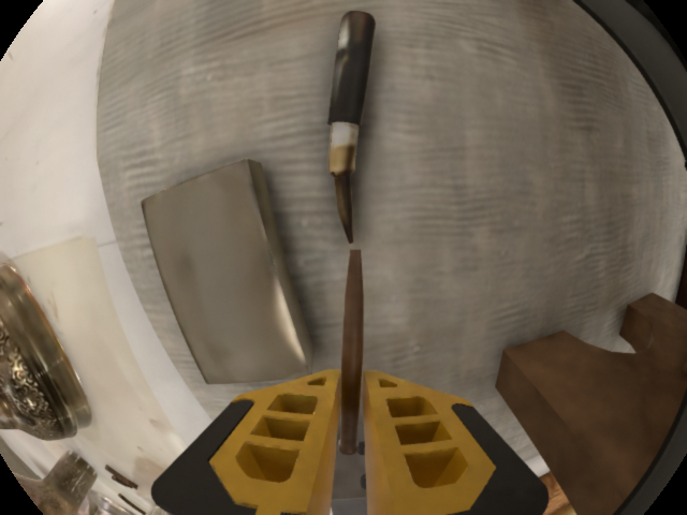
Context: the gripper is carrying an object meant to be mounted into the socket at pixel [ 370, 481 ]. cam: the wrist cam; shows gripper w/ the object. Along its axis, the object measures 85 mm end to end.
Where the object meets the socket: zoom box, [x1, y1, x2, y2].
[290, 385, 420, 515]
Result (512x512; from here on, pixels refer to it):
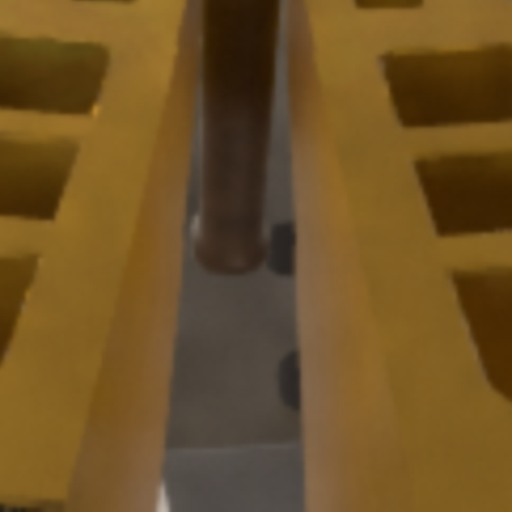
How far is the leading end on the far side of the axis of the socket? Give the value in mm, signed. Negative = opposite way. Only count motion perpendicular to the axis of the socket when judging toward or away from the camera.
1.0
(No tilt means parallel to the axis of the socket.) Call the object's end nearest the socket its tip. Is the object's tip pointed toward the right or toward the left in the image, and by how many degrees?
Toward the left, 4°
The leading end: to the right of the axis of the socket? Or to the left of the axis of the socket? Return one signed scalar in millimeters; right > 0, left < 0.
-9.8
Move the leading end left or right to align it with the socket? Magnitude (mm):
Right, 9.8 mm
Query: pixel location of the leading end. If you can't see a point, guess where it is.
[230, 250]
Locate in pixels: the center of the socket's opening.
[318, 379]
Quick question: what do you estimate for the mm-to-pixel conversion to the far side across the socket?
6.4
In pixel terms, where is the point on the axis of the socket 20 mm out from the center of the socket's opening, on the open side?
[321, 302]
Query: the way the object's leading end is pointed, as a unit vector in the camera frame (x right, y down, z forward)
[-0.01, 0.96, 0.26]
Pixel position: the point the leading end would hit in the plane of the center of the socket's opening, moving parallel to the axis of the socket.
[239, 375]
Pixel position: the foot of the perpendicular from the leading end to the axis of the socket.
[322, 254]
